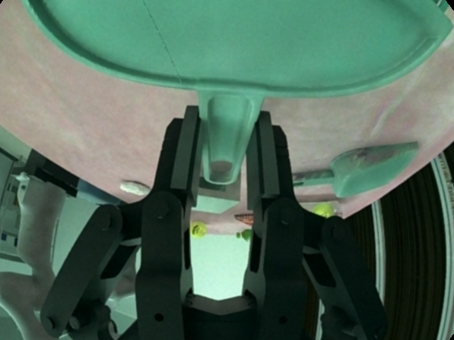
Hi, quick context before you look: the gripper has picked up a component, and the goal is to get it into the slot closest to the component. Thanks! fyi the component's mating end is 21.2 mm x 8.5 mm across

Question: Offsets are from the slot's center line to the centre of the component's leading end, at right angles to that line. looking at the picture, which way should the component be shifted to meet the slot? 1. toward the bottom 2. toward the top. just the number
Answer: 2
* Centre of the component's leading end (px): (219, 179)
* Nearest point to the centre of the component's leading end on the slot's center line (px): (220, 175)

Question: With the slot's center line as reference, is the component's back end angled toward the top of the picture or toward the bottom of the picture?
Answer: Up

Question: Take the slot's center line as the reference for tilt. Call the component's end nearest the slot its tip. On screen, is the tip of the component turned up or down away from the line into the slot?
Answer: down
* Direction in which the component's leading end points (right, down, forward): [-0.07, 0.42, 0.91]

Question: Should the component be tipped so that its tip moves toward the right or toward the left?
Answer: Its tip should move toward the left.

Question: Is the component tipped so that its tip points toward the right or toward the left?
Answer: Its tip points toward the right.
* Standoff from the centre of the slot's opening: 20.3 mm
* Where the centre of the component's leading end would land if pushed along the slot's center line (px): (212, 187)
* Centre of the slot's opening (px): (212, 184)

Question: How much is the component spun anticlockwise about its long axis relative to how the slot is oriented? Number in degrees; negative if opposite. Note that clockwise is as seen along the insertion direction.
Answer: 1
